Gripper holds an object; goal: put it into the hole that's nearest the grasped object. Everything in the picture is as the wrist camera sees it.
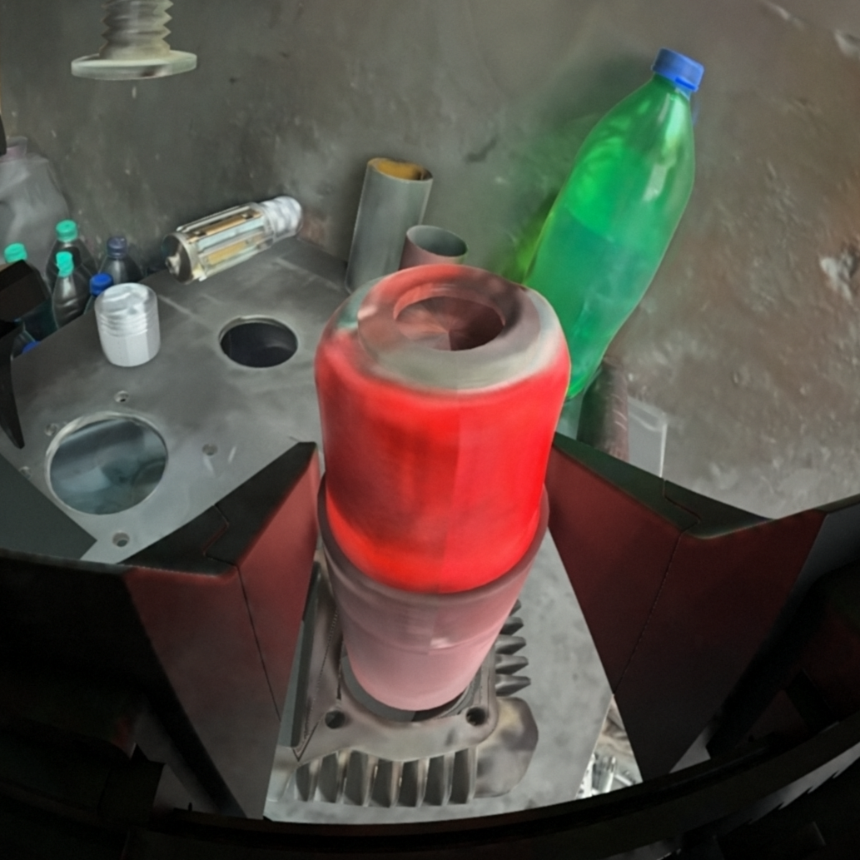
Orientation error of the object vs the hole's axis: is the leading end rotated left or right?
right

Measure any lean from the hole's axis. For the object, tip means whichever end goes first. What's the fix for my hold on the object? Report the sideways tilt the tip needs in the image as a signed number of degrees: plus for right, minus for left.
-13°
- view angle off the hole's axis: 21°
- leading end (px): (414, 648)
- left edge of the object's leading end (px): (348, 650)
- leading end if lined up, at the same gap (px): (413, 654)

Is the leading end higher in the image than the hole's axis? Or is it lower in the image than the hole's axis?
higher

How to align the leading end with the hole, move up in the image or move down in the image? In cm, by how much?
0.2 cm down

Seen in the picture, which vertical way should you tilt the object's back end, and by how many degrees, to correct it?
Down, 2°
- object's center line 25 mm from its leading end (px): (418, 624)
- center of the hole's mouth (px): (407, 660)
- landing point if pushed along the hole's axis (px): (409, 654)
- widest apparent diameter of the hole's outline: 129 px
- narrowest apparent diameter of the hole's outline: 118 px
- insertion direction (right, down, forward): [-0.19, 0.74, 0.65]
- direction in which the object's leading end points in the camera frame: [0.03, 0.77, 0.63]
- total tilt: 13°
